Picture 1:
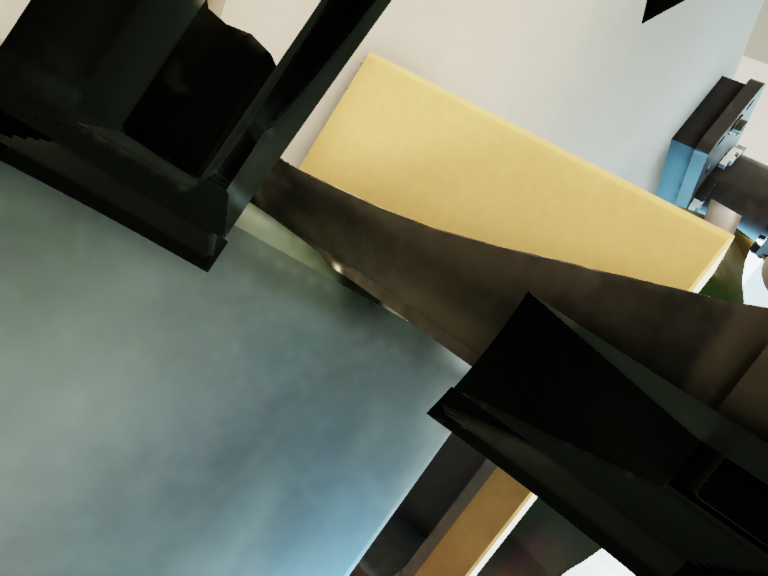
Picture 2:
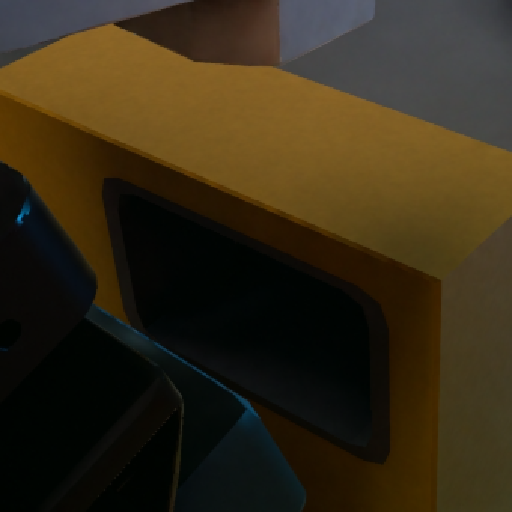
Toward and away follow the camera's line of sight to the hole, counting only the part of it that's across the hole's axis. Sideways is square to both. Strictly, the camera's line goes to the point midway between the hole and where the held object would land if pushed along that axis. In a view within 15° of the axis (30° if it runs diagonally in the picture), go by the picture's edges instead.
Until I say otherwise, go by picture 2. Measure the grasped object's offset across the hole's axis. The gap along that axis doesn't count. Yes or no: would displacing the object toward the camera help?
No
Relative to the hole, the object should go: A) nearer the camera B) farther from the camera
B
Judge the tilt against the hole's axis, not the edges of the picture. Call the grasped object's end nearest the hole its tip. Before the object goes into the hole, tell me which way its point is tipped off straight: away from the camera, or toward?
Toward
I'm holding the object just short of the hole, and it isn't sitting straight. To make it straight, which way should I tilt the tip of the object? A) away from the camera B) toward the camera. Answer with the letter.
A
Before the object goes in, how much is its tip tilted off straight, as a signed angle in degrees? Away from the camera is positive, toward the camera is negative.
-17°
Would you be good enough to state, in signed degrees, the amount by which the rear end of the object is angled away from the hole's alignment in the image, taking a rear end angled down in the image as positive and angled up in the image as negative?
+9°
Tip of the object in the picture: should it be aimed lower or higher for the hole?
lower
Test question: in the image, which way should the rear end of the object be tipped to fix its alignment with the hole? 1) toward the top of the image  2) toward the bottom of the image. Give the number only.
1
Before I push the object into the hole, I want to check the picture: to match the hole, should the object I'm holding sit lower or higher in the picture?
higher
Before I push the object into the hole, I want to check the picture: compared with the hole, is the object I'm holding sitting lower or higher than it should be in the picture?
lower
